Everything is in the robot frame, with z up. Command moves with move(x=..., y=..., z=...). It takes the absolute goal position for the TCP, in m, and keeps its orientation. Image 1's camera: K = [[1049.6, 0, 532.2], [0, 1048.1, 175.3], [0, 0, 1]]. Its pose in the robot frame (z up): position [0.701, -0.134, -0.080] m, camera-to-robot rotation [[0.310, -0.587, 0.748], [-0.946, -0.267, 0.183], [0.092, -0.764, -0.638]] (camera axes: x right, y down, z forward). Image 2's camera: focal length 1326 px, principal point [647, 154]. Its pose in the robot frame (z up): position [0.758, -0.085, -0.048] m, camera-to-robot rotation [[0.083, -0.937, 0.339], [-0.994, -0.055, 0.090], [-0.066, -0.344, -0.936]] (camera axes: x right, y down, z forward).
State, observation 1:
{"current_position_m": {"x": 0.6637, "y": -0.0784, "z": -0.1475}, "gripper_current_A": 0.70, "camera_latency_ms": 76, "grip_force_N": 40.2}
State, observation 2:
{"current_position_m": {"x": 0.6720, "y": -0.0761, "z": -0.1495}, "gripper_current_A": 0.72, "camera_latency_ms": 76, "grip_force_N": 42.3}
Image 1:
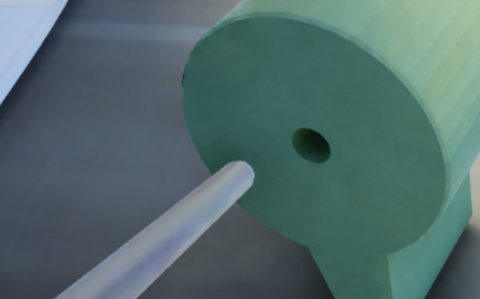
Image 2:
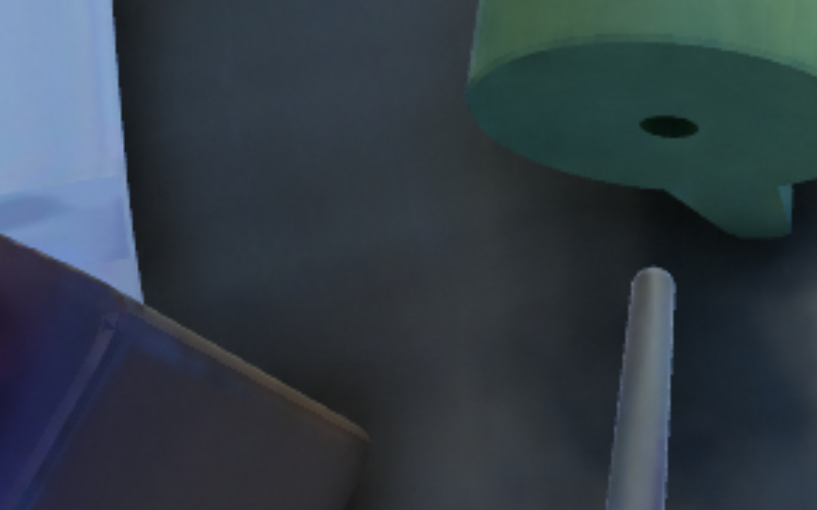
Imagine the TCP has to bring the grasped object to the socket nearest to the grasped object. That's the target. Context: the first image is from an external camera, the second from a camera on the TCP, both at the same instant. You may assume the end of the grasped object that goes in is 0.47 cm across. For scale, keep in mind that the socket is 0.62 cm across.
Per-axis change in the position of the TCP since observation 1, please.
{"x": 0.0083, "y": 0.0023, "z": -0.0020}
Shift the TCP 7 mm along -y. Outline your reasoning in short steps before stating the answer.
Now at {"x": 0.6720, "y": -0.0761, "z": -0.1495}
Move by {"x": 0.0000, "y": -0.0070, "z": 0.0000}
x: 0.6720 + 0.0000 = 0.6720
y: -0.0761 - 0.0070 = -0.0831
z: -0.1495 + 0.0000 = -0.1495
Final answer: move(x=0.6720, y=-0.0831, z=-0.1495)
